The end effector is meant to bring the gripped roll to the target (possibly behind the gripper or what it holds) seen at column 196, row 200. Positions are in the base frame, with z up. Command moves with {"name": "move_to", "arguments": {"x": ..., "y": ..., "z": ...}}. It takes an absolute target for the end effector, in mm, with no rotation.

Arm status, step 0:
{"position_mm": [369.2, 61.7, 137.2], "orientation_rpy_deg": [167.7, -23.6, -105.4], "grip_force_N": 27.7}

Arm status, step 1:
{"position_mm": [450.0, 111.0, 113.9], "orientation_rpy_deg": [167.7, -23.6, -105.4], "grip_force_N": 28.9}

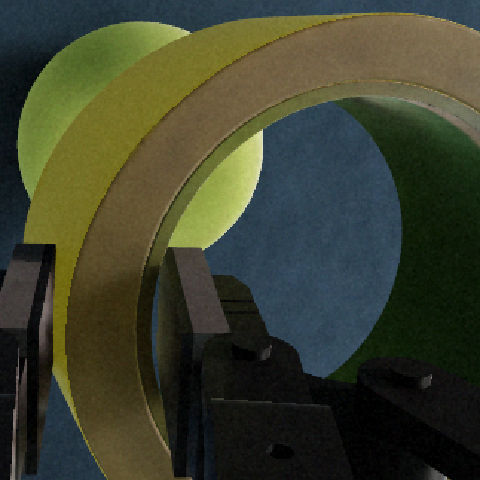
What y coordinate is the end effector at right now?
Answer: 111.0
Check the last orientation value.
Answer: [167.7, -23.6, -105.4]
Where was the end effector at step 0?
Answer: [369.2, 61.7, 137.2]
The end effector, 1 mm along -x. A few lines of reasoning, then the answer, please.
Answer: Now at [450.0, 111.0, 113.9]
Move by [-1.0, 0.0, 0.0]
x: 450.0 - 1.0 = 449.0
y: 111.0 + 0.0 = 111.0
z: 113.9 + 0.0 = 113.9
So: {"name": "move_to", "arguments": {"x": 449.0, "y": 111.0, "z": 113.9}}
